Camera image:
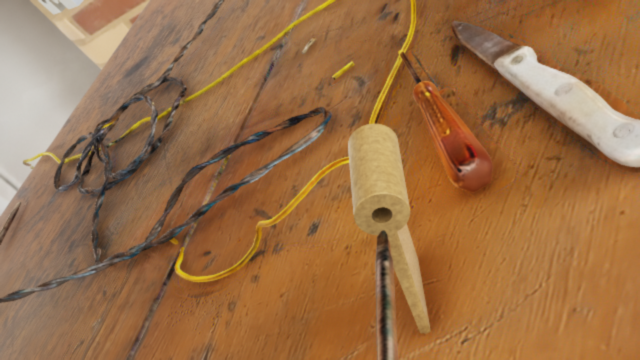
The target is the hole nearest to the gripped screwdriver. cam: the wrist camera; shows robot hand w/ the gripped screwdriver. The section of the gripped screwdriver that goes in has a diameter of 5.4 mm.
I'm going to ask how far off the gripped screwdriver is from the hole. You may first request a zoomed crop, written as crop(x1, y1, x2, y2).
crop(310, 170, 430, 290)
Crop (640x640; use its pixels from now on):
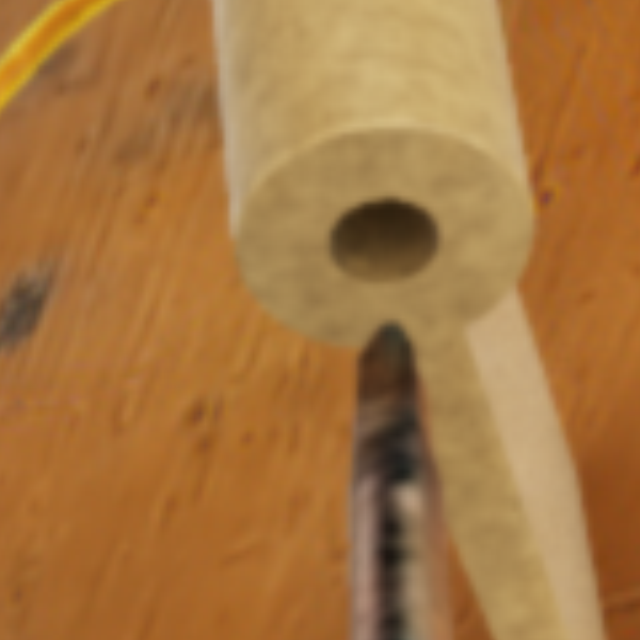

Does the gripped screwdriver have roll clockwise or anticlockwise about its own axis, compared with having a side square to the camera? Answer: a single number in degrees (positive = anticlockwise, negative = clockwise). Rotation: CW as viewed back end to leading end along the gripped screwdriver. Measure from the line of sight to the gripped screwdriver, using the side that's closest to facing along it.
+14

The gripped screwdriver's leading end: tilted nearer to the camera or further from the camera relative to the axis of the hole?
further

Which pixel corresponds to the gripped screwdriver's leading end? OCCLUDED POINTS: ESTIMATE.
[390, 327]

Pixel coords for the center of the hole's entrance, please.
[384, 241]

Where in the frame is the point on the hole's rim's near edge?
[379, 199]

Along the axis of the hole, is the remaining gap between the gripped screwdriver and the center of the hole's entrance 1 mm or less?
no

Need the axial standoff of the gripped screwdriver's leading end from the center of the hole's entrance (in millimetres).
7.9

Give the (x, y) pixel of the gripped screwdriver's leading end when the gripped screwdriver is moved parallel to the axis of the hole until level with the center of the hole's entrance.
[379, 241]
